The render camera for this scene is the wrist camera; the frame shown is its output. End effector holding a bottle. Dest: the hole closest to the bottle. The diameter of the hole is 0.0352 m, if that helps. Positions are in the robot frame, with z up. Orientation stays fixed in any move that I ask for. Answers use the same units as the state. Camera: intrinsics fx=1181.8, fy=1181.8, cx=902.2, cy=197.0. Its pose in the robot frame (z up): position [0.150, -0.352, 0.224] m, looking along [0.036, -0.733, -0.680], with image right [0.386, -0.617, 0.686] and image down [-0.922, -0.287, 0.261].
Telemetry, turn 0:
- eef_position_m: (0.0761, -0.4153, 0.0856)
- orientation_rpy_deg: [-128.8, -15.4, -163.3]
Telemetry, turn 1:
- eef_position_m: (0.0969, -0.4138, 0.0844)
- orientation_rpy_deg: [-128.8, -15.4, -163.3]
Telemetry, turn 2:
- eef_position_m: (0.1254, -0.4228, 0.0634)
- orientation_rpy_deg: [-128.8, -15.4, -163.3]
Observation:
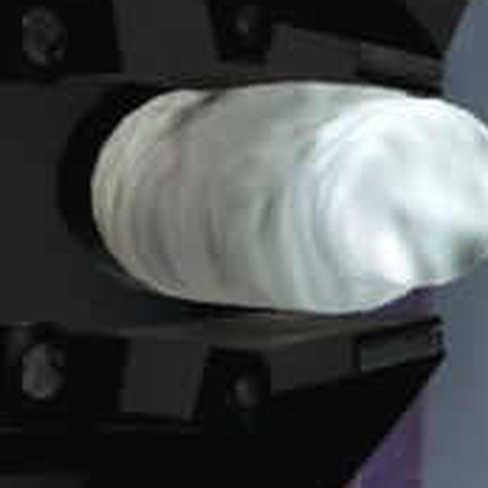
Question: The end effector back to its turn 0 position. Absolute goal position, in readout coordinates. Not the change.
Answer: (0.0761, -0.4153, 0.0856)
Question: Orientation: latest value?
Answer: [-128.8, -15.4, -163.3]
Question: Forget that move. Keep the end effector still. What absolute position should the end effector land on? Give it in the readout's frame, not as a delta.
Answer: (0.1254, -0.4228, 0.0634)
